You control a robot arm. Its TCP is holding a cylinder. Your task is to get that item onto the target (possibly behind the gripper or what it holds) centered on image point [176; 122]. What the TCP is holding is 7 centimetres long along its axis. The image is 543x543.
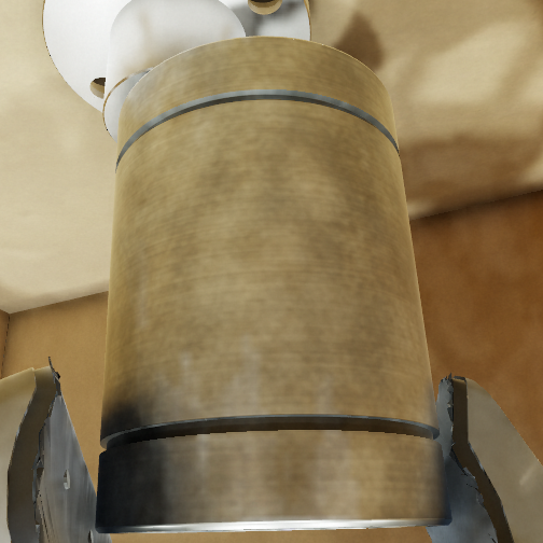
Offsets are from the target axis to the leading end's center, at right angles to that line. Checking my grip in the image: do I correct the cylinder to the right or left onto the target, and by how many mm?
Left, 15.0 mm

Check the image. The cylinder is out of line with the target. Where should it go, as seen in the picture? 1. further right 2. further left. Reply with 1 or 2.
2

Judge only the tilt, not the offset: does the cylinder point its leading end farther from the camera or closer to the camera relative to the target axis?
closer

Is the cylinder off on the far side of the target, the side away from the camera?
No

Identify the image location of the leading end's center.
(254, 134)

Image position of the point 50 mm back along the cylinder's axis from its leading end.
(265, 395)

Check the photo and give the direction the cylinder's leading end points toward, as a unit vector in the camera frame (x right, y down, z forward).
[-0.02, -0.93, 0.37]

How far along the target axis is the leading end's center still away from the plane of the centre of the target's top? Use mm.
3.9 mm

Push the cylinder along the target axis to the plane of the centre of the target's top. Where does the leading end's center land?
(254, 118)

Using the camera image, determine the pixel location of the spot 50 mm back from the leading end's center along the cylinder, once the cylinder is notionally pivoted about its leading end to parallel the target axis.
(266, 389)

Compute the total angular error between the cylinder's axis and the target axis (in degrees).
4°
